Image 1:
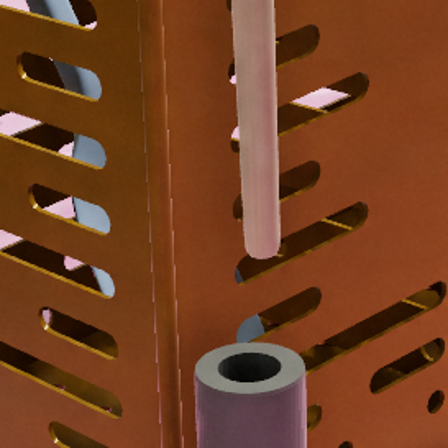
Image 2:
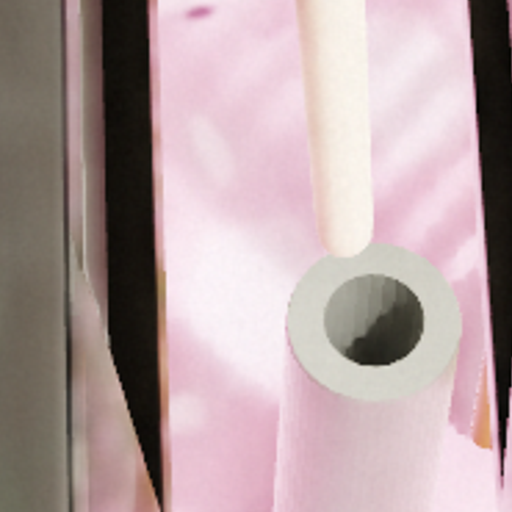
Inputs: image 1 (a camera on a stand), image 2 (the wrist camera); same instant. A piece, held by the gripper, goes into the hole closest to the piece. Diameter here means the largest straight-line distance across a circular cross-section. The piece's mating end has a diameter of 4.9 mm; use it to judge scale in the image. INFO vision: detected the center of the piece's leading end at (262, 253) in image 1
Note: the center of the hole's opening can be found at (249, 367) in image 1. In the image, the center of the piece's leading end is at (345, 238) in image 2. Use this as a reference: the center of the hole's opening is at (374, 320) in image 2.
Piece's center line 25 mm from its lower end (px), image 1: (255, 78)
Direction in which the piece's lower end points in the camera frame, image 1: [0.16, 0.81, 0.56]
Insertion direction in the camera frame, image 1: [0.13, 0.85, 0.50]
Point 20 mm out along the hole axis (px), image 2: (386, 204)
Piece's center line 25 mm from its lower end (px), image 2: (334, 72)
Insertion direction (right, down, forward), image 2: [-0.08, 0.65, 0.76]
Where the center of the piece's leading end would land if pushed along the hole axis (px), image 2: (335, 346)
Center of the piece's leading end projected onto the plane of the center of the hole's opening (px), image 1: (265, 379)
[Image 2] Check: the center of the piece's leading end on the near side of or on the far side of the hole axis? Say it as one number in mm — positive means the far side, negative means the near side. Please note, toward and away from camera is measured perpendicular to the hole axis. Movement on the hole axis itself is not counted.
-2.8
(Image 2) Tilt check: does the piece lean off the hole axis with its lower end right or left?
Right
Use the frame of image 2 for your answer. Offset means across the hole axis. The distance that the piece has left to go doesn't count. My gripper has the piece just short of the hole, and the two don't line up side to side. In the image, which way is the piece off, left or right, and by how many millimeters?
Left, 3.1 mm
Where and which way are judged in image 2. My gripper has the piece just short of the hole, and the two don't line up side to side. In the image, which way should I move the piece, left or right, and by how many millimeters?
Right, 3.1 mm
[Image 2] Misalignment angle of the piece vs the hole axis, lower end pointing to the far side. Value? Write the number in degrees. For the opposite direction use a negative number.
0
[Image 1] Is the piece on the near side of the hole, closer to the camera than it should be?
Yes
